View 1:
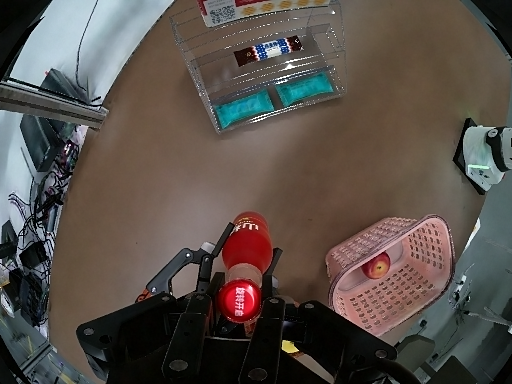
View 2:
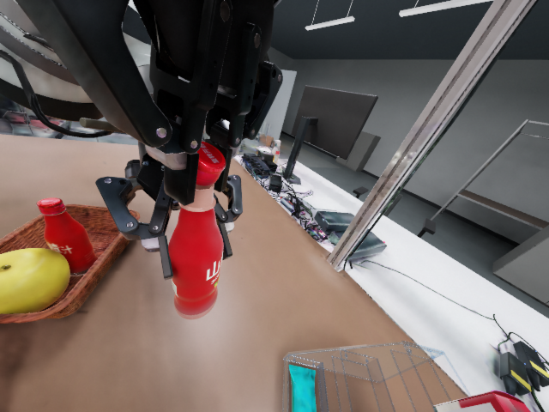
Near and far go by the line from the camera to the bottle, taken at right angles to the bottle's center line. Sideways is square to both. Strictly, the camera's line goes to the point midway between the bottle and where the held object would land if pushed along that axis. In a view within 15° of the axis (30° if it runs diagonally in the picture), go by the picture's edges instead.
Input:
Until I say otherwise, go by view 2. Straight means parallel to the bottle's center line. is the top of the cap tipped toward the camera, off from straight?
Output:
yes

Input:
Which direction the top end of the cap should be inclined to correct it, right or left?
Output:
It should be inclined to the left.

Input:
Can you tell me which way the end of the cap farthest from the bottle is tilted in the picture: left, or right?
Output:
Right

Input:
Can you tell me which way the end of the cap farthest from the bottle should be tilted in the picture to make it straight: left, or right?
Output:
Left
